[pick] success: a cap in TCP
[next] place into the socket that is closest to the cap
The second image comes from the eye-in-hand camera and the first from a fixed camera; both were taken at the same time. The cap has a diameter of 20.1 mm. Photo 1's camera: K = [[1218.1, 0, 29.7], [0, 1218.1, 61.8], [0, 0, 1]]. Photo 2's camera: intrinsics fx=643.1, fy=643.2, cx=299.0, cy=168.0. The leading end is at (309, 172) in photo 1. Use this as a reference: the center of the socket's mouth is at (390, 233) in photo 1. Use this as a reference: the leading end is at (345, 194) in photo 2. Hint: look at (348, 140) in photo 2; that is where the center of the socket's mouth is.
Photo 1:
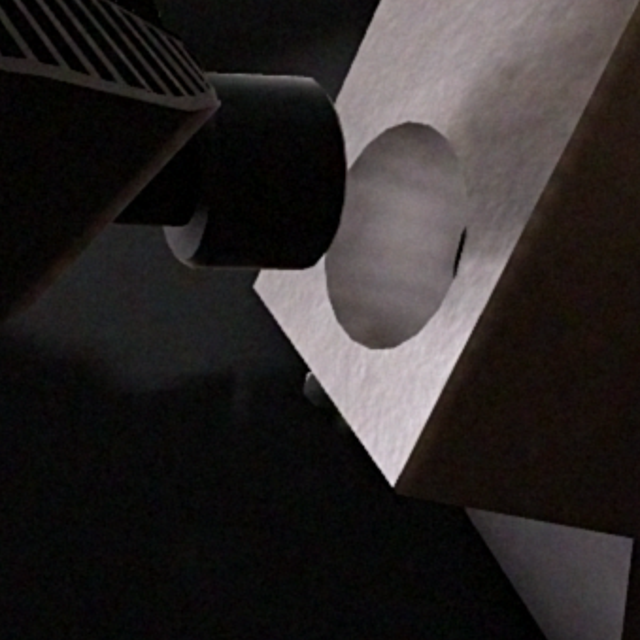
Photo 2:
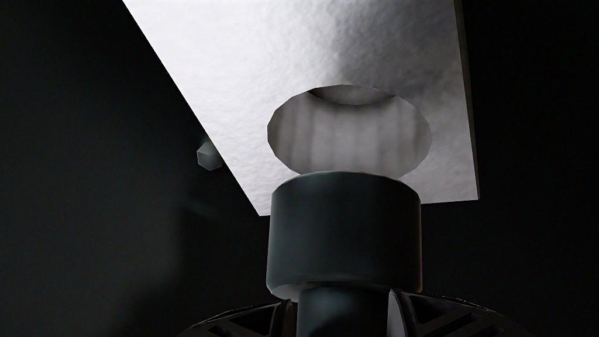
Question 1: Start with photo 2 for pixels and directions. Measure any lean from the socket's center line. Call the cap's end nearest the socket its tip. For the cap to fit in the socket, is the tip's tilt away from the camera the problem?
No
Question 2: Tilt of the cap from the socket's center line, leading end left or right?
Left
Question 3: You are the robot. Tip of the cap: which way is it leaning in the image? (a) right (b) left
b
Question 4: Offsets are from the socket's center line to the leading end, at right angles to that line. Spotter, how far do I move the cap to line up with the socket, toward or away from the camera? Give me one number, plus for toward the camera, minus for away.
-5.0 mm
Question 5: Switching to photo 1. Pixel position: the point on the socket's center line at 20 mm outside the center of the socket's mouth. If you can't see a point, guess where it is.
(232, 192)
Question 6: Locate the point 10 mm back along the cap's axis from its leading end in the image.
(219, 170)
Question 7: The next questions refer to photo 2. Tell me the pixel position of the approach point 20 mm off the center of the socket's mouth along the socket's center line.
(341, 254)
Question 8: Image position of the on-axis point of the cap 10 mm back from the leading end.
(343, 265)
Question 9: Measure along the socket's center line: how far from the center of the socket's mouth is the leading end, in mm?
13.2 mm
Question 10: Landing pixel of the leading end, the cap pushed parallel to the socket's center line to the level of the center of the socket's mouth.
(349, 120)
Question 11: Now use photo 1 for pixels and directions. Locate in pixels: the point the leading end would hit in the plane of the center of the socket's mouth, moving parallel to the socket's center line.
(414, 200)
